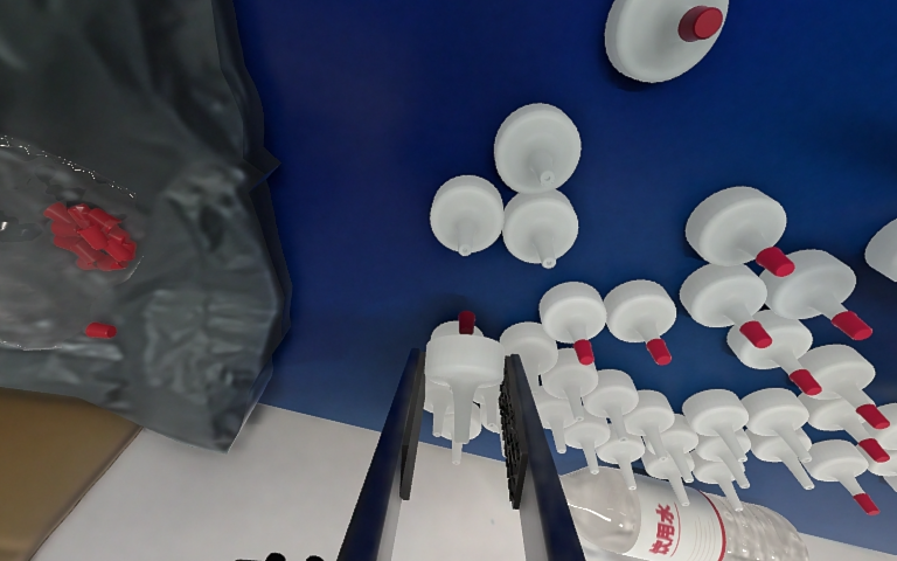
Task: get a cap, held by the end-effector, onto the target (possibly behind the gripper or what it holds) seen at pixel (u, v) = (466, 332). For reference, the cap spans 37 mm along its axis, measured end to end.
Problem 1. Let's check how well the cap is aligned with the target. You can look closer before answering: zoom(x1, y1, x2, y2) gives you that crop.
zoom(370, 280, 510, 420)
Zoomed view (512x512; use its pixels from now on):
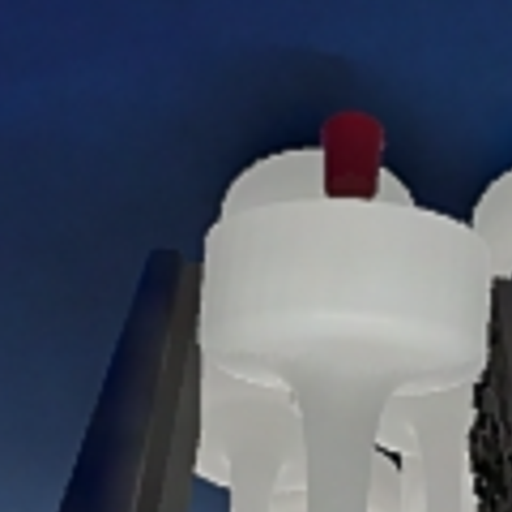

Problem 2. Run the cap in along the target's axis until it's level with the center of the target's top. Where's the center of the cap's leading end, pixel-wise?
(349, 190)

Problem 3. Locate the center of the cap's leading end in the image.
(346, 248)

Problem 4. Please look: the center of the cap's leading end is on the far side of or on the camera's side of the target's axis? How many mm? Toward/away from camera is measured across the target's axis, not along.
0.2 mm to the camera's side

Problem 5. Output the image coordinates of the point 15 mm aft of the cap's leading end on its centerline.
(342, 378)

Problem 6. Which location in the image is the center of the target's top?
(350, 191)

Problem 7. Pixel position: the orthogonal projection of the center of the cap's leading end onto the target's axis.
(347, 249)

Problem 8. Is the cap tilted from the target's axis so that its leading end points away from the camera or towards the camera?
Towards

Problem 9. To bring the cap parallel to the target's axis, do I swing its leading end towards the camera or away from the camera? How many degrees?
25° away

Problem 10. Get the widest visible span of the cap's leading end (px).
283

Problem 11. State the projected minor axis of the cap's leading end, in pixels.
91
